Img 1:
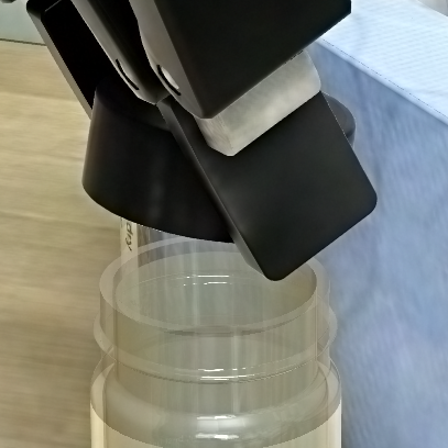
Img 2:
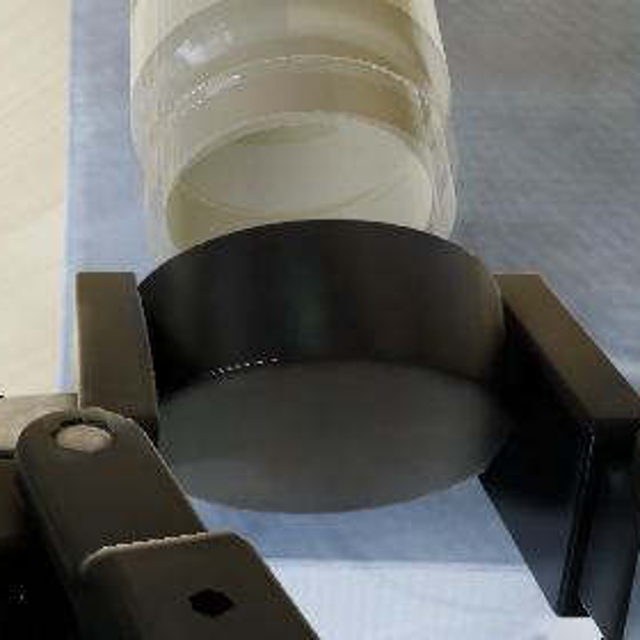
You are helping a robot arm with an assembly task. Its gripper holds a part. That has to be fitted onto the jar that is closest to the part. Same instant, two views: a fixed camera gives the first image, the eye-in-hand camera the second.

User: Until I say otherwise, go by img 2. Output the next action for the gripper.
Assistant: Swing the part's tail end 10 deg toward the viewer, pivoting on its leading end. Then push it straight on.
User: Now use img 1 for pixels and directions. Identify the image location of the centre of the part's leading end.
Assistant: (213, 198)
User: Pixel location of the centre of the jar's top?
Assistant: (214, 281)
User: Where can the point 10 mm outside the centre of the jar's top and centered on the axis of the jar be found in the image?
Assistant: (213, 224)
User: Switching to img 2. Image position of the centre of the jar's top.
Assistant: (298, 223)
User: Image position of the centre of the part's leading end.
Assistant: (308, 317)
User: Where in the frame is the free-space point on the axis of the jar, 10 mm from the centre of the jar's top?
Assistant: (304, 287)
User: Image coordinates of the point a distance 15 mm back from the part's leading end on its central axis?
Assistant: (317, 439)
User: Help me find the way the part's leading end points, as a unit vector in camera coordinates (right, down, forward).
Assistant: [0.04, -0.86, 0.51]
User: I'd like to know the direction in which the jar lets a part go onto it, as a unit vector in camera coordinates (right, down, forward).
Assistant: [0.05, -0.76, 0.64]
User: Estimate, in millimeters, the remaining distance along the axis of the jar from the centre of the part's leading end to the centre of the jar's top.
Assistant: 14 mm
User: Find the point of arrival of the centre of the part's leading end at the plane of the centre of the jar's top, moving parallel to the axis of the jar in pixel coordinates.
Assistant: (298, 223)
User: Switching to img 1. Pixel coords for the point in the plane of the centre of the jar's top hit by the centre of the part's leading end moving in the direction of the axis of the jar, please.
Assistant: (214, 281)
